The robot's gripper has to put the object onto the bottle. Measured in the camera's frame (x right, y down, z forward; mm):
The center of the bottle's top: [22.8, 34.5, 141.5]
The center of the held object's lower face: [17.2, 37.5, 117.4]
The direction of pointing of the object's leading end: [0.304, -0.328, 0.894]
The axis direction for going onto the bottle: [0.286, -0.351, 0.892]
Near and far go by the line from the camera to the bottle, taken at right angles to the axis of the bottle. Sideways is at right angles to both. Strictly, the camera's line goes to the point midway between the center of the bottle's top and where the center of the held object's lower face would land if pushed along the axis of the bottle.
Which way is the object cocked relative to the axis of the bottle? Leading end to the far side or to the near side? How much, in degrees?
far side, 1°
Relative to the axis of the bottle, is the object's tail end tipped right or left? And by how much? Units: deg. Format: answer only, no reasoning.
left, 1°
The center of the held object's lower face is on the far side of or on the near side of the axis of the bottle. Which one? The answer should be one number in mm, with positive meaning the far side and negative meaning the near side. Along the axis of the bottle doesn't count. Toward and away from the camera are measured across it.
-6.2
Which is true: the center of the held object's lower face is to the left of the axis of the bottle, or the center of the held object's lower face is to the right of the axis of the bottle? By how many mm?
right, 0.6 mm
